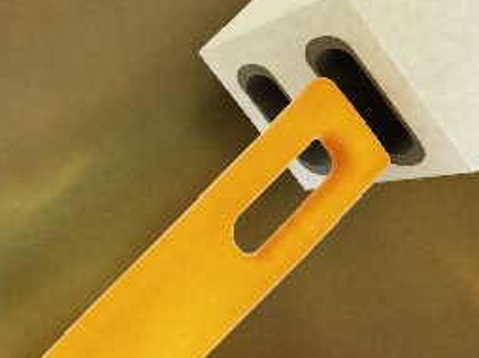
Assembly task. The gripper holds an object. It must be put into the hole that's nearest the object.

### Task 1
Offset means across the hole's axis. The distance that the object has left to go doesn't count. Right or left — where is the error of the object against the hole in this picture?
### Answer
Right

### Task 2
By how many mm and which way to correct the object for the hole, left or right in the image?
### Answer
1 mm left

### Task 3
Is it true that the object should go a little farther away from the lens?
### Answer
Yes
